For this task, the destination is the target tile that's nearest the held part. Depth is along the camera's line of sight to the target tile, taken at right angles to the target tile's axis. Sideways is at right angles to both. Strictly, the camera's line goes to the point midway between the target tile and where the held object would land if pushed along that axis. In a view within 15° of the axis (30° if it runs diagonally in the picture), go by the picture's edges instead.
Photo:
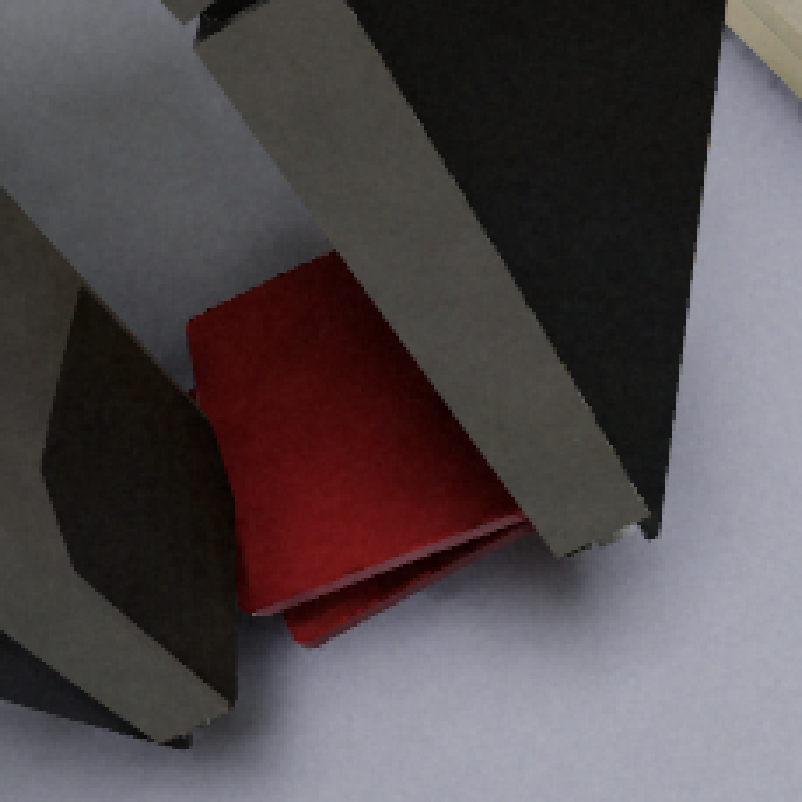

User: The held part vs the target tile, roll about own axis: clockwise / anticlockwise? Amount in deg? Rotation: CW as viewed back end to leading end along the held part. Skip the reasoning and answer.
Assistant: Clockwise, 13°

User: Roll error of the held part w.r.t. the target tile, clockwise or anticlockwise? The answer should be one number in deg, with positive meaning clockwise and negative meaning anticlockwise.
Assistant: 13

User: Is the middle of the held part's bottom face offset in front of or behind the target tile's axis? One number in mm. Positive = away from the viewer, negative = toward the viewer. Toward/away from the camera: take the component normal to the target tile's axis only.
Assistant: -0.6

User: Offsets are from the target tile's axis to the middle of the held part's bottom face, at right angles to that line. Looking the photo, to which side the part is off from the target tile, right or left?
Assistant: Right

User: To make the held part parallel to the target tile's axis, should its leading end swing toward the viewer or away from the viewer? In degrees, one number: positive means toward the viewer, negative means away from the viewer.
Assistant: 0

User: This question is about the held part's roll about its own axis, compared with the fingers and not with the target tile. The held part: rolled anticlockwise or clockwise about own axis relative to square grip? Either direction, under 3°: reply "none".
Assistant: Clockwise

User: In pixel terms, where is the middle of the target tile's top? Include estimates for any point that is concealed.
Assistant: (370, 438)

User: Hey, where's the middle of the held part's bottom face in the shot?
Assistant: (365, 409)

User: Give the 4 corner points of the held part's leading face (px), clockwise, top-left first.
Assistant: (200, 331), (478, 206), (565, 506), (259, 620)

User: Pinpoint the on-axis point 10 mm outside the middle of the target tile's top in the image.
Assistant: (344, 386)

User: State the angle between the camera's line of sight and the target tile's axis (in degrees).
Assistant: 25°

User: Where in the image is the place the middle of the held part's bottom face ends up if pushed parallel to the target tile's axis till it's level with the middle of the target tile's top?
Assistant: (380, 440)
